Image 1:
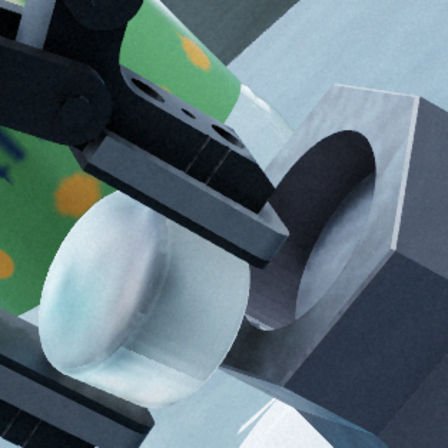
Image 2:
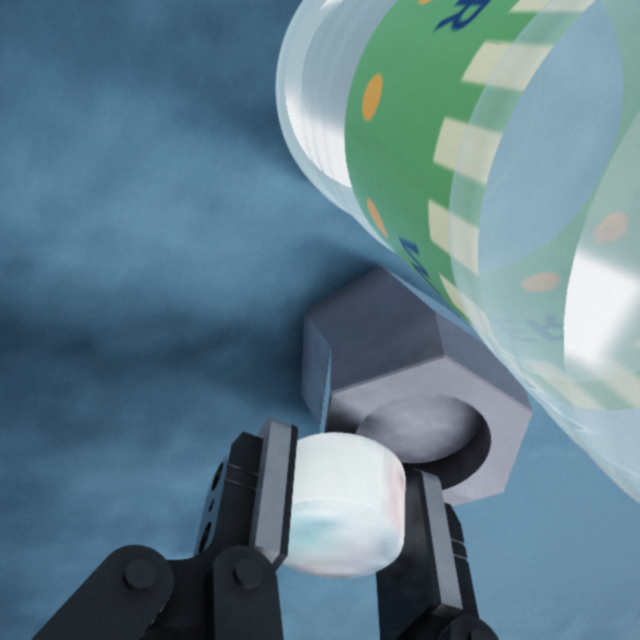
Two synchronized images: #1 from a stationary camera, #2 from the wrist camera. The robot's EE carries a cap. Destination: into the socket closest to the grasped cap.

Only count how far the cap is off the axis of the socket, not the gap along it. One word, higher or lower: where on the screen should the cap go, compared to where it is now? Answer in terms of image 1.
higher

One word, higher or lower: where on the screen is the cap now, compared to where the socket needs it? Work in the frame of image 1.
lower

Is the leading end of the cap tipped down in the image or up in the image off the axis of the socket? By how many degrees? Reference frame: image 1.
up, 1 degree

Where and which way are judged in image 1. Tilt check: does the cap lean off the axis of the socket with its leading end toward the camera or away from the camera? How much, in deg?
away, 8 degrees

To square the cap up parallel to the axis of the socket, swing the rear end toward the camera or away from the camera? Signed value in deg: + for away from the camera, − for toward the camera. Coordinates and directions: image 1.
8
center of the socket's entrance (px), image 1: [307, 229]
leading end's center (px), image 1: [188, 318]
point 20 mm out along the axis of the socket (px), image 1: [208, 175]
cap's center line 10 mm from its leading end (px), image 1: [140, 294]
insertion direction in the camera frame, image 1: [0.81, 0.44, 0.39]
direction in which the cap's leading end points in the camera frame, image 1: [0.76, 0.39, 0.51]
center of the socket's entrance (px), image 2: [421, 446]
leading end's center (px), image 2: [339, 472]
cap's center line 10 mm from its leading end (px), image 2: [337, 507]
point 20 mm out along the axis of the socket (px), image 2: [430, 506]
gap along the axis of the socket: 12 mm
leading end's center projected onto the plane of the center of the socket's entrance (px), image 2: [339, 437]
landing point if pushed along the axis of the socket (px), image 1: [248, 349]

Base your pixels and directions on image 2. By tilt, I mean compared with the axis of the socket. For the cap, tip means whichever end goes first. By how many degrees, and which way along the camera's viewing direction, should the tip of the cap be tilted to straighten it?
7° away from the camera
